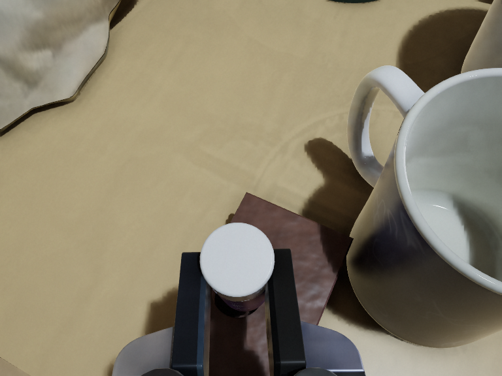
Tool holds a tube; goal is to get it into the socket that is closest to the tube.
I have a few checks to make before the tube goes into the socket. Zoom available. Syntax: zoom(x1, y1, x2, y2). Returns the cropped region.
zoom(160, 190, 340, 370)
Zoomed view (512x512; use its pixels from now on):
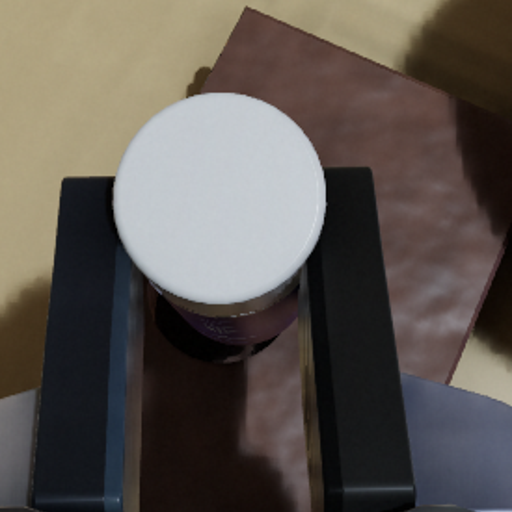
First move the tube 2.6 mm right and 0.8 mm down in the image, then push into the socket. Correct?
Not yet. That move goes the wrong way. Tilt the tube's upper end 9° up in the image, pivoting on its leading end. Move the tube 2.6 mm left and 0.8 mm down in the image. Then push it straight in.
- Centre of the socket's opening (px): (221, 288)
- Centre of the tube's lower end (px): (240, 272)
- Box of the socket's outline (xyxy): [147, 217, 295, 362]
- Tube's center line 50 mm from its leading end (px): (226, 221)
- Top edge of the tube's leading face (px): (240, 201)
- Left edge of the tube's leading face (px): (169, 272)
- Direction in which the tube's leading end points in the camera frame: [0.02, 0.29, 0.96]
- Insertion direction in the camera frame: [0.00, 0.44, 0.90]
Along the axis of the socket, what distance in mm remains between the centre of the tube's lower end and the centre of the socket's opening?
Unclear when looking along the axis: probably 0 to 8 mm. A look from the side would settle it.
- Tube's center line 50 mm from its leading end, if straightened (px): (236, 144)
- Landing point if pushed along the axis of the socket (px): (241, 282)
